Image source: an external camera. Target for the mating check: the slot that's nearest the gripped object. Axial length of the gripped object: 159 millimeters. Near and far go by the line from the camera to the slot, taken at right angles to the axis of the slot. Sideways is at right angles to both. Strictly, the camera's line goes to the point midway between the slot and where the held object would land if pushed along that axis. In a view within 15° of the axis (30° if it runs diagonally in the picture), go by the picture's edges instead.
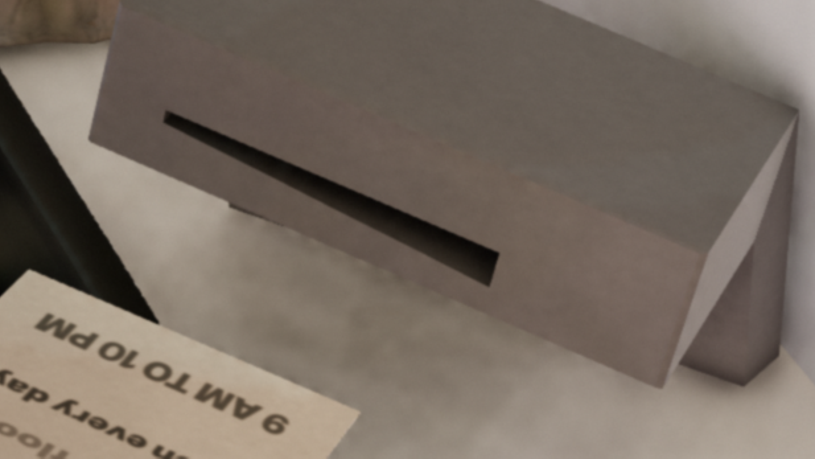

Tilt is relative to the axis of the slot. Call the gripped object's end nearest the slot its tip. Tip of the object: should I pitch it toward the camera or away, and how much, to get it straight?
Toward, 5°
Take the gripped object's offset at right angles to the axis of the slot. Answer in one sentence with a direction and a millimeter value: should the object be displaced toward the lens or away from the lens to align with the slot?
It should be displaced 5.2 mm away from the lens.
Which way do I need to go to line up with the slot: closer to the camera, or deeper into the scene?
Deeper into the scene.
